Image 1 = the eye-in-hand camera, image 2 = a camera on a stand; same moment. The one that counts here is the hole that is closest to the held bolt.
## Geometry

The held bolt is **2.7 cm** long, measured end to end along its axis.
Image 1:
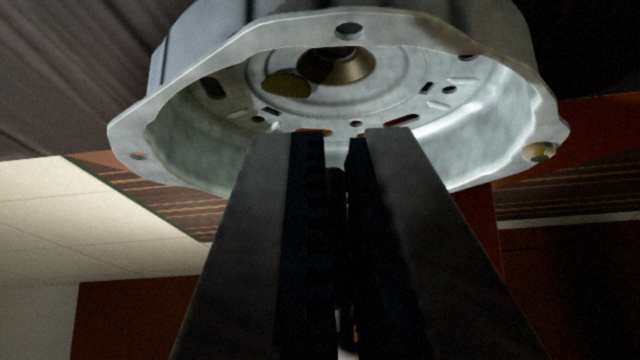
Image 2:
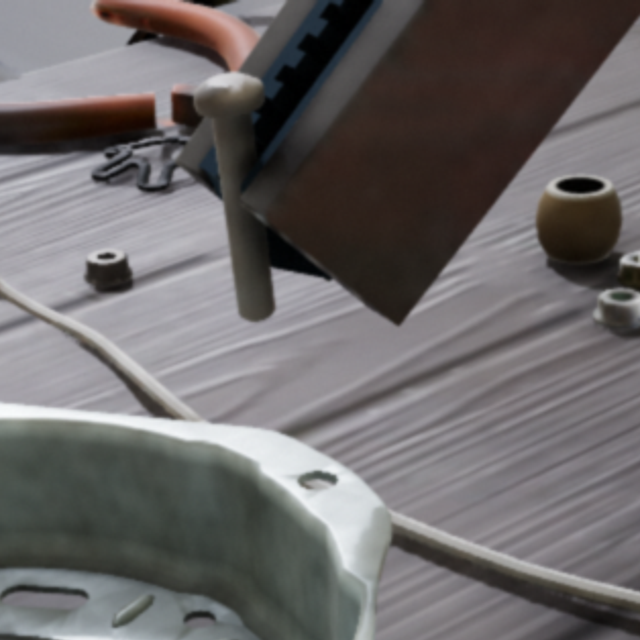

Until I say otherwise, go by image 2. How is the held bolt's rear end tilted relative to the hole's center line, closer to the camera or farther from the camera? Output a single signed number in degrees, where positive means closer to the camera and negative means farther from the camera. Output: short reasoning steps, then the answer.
Leading end at [257, 315]
20 mm back along its center line: [235, 147]
If it were straight, that would be at [249, 141]
The difference has a component of 3.9 px closer to the camera
At about 3.04 px/mm, that's 3.9 / 3.04 = 1.3 mm
Its rear end leans asin(1.3 / 20) = 4° that way, so its leading end points farther from the camera
=> 4
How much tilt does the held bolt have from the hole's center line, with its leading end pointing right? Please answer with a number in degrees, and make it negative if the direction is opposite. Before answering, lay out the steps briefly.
Leading end at [257, 315]
20 mm back along its center line: [235, 147]
If it were straight, that would be at [249, 141]
The difference has a component of 13.6 px left
At about 9.49 px/mm, that's 13.6 / 9.49 = 1.4 mm
Its rear end leans asin(1.4 / 20) = 4° that way, so its leading end points right
=> 4
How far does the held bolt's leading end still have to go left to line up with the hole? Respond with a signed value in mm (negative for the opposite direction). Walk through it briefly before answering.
Leading end at [257, 315], hole at [317, 480]
Gap along the axis ≈ 20.8 mm
Pushed straight in, it lands at [265, 480]
Its miss has a component of 52.6 px left
Scale that way ≈ 8.65 px/mm
Offset = 52.6 / 8.65 = 6.1 mm
=> -6.1
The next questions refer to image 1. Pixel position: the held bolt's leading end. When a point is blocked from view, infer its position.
[331, 169]
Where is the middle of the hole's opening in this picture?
[349, 31]
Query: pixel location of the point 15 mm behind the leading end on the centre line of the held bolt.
[336, 271]
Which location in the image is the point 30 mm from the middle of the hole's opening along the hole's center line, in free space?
[358, 218]
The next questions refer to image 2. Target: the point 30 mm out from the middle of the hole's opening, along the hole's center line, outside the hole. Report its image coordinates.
[310, 236]
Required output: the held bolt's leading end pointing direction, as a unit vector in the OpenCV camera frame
[0.15, 0.84, 0.53]
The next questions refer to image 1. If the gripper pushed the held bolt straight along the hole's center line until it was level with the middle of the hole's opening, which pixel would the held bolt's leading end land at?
[327, 51]
